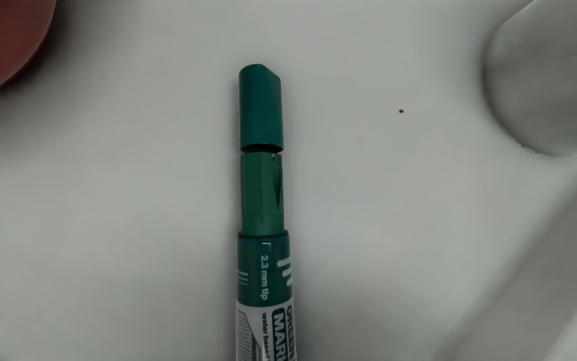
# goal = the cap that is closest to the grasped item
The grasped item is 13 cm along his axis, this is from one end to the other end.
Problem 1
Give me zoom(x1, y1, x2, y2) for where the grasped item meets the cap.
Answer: zoom(160, 90, 400, 330)
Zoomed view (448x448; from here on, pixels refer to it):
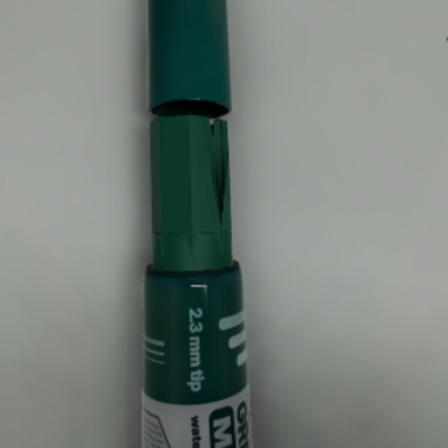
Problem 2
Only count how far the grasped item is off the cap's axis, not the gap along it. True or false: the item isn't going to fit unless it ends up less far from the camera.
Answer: False
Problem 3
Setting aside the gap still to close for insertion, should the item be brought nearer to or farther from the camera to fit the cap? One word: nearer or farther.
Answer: farther
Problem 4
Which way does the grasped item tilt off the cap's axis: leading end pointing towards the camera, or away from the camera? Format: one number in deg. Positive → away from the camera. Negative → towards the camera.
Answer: -3
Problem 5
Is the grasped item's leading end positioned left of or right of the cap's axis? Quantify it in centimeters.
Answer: left, 0.02 cm
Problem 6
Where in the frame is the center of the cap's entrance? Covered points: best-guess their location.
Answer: (189, 110)
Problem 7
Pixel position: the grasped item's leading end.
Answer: (189, 121)
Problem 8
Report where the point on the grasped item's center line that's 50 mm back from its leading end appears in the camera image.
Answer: (196, 374)
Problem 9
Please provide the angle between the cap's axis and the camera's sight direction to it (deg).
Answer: 76°
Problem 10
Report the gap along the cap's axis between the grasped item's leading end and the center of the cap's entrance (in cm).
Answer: 0.34 cm
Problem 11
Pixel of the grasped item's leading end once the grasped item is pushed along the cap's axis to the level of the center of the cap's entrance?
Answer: (188, 105)
